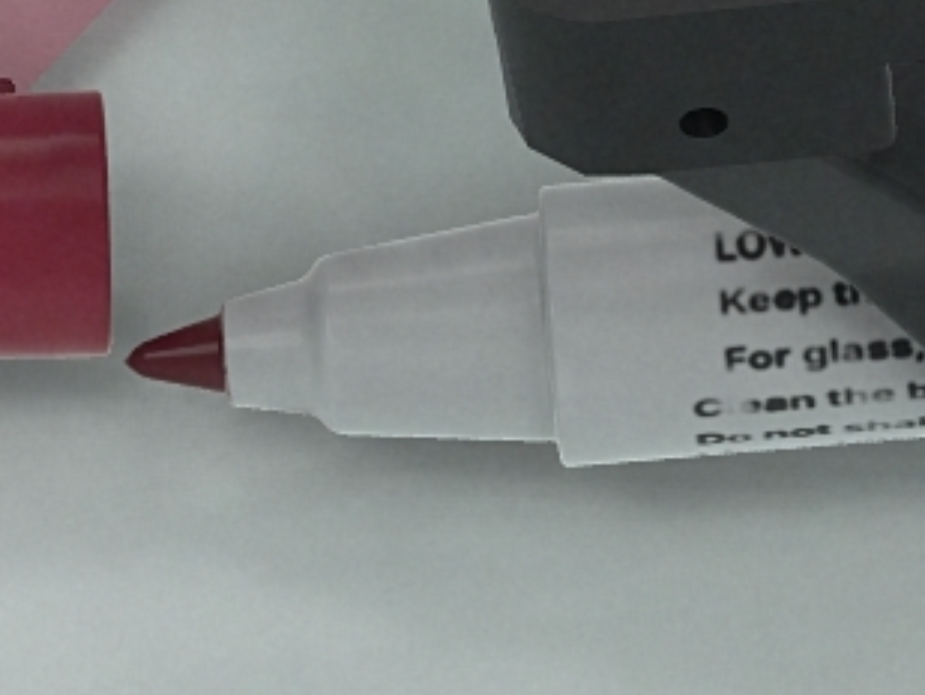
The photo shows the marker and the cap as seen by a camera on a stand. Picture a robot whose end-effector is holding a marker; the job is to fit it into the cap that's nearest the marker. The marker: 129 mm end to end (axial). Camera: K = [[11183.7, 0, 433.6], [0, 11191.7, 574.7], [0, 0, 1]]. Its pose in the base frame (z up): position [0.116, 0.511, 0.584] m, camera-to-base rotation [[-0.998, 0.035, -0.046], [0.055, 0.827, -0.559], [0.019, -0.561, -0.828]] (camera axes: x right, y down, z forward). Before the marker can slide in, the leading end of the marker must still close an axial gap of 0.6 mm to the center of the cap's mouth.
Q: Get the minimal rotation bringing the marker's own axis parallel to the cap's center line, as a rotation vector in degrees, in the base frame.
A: [0, -6, 0]
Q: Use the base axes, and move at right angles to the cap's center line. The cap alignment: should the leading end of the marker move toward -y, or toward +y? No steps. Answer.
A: -y
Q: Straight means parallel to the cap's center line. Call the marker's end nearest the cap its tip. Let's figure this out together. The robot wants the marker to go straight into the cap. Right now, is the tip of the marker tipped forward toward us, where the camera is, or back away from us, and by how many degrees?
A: Back away from us, 5 degrees.
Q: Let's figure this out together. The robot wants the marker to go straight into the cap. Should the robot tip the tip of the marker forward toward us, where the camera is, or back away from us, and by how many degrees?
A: Forward toward us, 5 degrees.
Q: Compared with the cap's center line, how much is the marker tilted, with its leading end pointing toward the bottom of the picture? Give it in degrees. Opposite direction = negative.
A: 3
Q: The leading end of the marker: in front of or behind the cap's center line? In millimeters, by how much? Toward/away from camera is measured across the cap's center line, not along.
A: Can't tell exactly from this view: probably between 11.0 mm in front and 19.0 mm behind. A closer look or another angle would help.
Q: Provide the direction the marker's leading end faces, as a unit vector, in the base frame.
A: [1.00, -0.01, -0.09]
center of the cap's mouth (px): (106, 223)
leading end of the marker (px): (122, 362)
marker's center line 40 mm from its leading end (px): (806, 305)
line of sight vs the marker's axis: 86°
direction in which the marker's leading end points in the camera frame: [-1.00, 0.08, 0.04]
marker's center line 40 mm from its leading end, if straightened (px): (805, 341)
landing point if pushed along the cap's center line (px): (111, 362)
